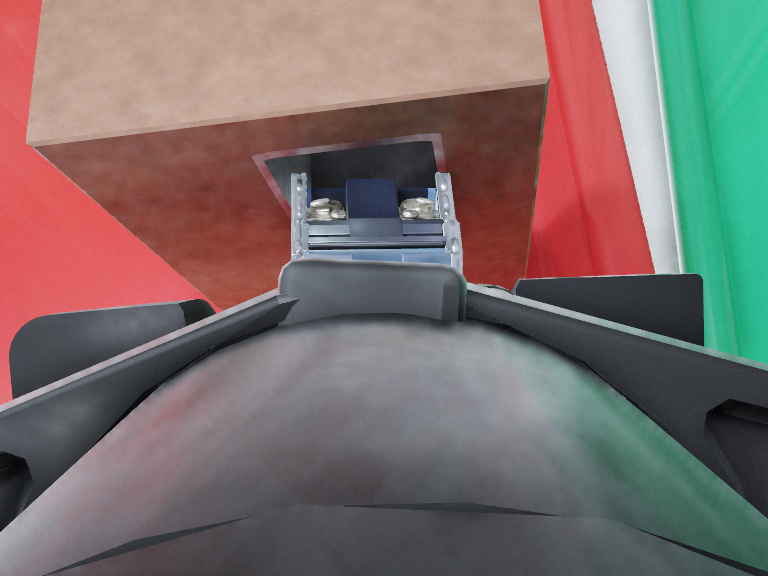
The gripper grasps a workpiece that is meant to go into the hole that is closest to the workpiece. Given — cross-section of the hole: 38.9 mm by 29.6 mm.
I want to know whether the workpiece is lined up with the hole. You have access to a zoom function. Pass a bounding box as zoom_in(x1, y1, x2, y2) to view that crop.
zoom_in(260, 50, 560, 350)
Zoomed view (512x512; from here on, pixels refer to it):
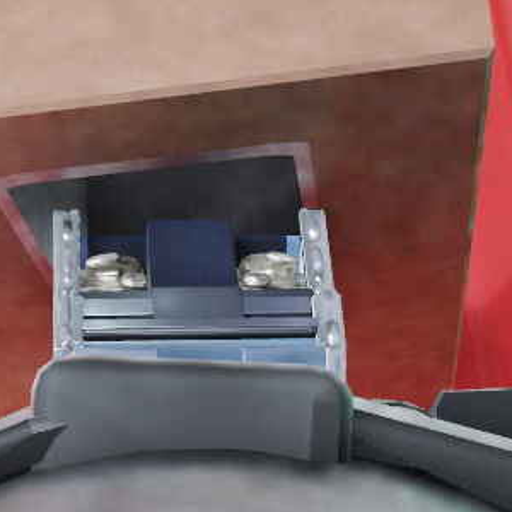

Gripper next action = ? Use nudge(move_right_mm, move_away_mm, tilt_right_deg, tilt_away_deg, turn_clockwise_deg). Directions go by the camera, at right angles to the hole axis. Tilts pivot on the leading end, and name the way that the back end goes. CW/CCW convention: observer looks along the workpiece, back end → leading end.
nudge(-0.3, -0.5, 0, 4, -13)
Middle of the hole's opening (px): (178, 253)
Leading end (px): (181, 277)
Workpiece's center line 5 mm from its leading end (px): (183, 316)
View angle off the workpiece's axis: 61.5°
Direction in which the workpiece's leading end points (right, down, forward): [-0.06, -0.92, 0.39]
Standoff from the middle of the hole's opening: 0.27 cm
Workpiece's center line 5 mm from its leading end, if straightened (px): (183, 317)
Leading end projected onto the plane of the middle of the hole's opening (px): (180, 255)
